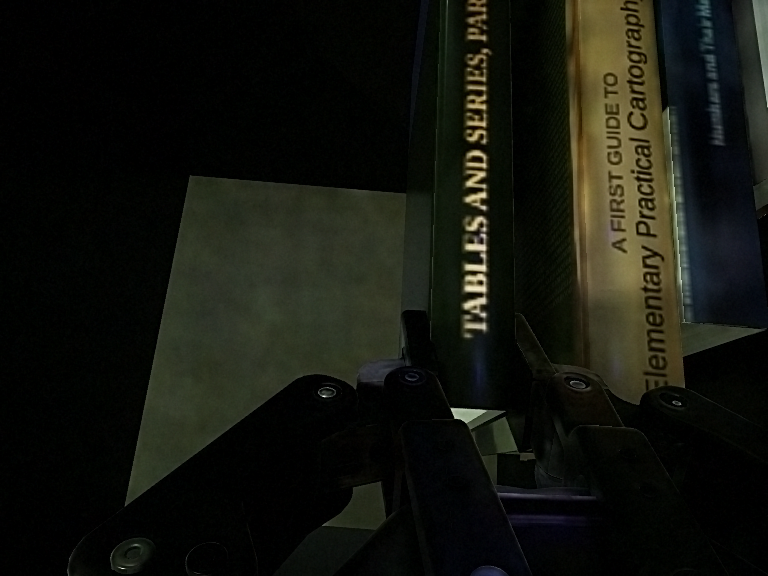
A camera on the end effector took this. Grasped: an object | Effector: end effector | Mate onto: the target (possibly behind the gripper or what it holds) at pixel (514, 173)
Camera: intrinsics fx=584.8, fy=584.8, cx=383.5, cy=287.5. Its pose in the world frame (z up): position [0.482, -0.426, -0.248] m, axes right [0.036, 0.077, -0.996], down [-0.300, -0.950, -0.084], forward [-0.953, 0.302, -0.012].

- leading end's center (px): (465, 168)
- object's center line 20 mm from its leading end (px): (420, 165)
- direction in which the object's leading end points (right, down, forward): [1.00, 0.06, 0.01]
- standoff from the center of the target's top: 23 mm
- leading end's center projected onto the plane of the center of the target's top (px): (517, 173)
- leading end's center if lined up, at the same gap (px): (463, 169)
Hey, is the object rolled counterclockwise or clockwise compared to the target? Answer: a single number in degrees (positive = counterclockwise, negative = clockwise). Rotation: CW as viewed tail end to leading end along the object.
1
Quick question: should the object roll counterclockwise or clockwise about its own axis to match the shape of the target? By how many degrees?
clockwise, 1 degree
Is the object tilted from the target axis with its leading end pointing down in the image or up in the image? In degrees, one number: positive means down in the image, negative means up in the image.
-1
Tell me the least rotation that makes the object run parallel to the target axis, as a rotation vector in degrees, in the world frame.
[-1, 0, 0]
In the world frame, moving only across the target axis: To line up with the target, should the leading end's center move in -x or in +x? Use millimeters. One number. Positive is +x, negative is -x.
-6
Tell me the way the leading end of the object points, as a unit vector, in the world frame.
[0.01, 0.02, -1.00]
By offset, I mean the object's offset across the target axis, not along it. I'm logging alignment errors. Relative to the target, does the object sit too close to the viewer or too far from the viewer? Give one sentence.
It sits too close to the viewer.
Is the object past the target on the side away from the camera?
No
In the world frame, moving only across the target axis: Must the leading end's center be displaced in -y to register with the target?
no
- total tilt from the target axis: 1 degree
